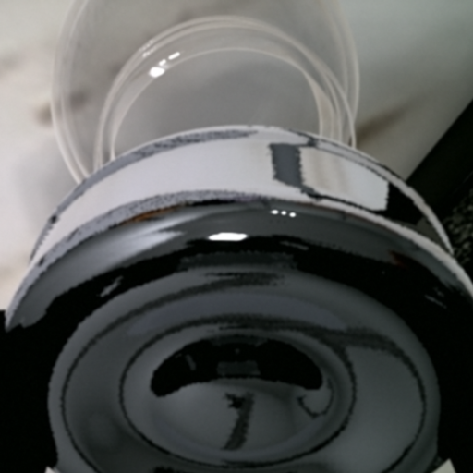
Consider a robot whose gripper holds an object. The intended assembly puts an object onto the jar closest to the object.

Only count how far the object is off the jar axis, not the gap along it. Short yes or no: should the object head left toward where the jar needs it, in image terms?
No
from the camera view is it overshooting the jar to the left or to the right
to the left
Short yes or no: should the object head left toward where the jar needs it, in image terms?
No
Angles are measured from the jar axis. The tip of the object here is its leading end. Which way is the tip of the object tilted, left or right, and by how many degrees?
Right, 7 degrees
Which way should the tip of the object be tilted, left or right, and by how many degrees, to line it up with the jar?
Left, 7 degrees
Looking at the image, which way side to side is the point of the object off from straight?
Right
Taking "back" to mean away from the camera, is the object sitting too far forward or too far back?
too far back
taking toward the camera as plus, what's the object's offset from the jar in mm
-3.7 mm
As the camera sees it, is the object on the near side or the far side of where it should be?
the far side
